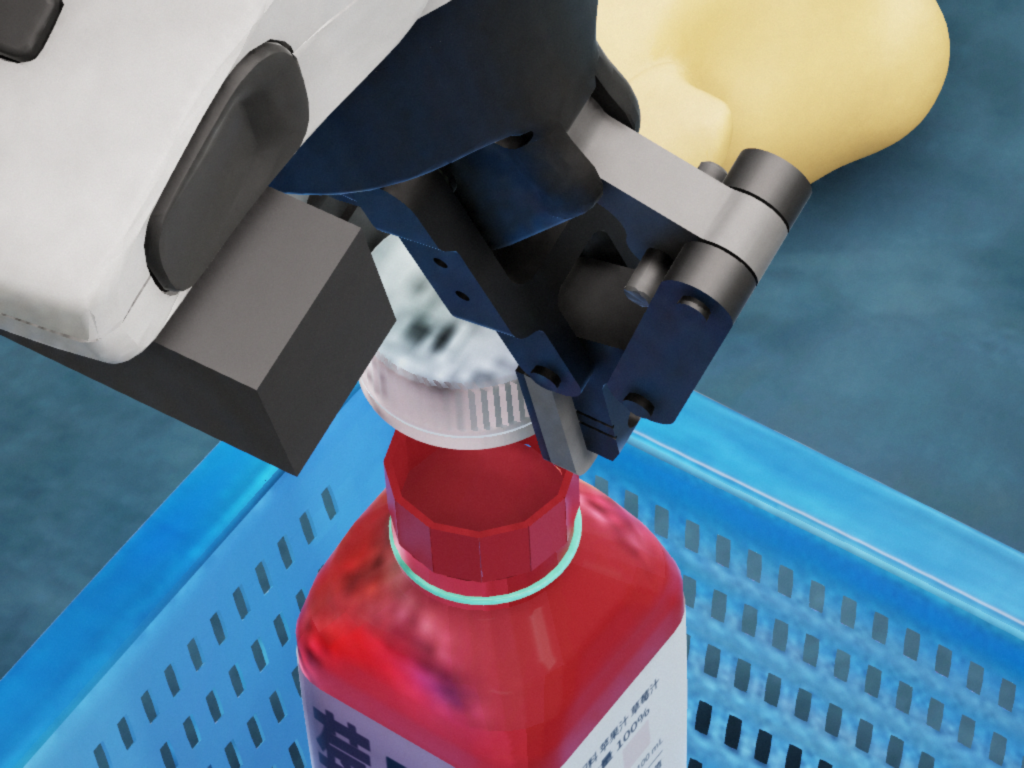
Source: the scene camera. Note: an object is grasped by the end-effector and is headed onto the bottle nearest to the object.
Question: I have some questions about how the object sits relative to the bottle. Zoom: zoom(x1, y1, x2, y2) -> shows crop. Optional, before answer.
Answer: zoom(270, 230, 740, 700)
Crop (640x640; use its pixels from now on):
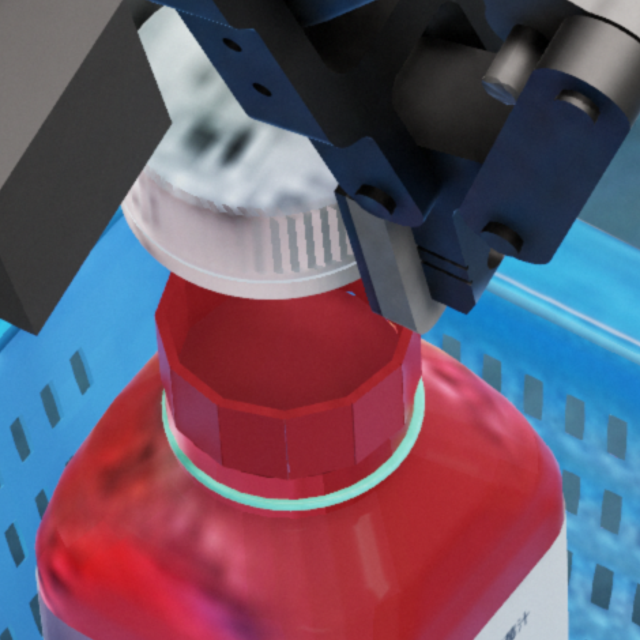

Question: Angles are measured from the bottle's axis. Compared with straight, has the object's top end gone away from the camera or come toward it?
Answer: Toward

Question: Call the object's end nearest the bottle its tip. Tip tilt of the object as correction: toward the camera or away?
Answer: As correction, the tip should be tilted 2° toward the camera.

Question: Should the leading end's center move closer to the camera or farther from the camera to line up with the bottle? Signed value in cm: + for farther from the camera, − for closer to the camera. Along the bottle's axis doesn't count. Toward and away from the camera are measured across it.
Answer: 0.34

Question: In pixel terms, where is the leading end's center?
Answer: (277, 170)

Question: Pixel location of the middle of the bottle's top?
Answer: (286, 313)

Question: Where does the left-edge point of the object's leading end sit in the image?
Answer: (117, 183)

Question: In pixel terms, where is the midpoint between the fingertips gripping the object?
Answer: (281, 172)

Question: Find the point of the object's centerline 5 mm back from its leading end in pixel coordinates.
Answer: (274, 145)

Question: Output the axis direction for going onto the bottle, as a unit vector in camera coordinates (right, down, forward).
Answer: [0.04, 0.63, 0.77]

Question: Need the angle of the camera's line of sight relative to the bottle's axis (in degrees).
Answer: 38 degrees

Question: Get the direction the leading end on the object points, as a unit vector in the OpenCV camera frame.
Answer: [0.05, 0.61, 0.79]

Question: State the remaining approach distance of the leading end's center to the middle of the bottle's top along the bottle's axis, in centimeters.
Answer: 3.31 cm

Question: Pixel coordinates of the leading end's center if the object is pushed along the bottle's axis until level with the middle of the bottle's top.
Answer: (288, 334)

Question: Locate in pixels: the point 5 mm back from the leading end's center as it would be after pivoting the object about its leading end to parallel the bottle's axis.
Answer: (275, 144)
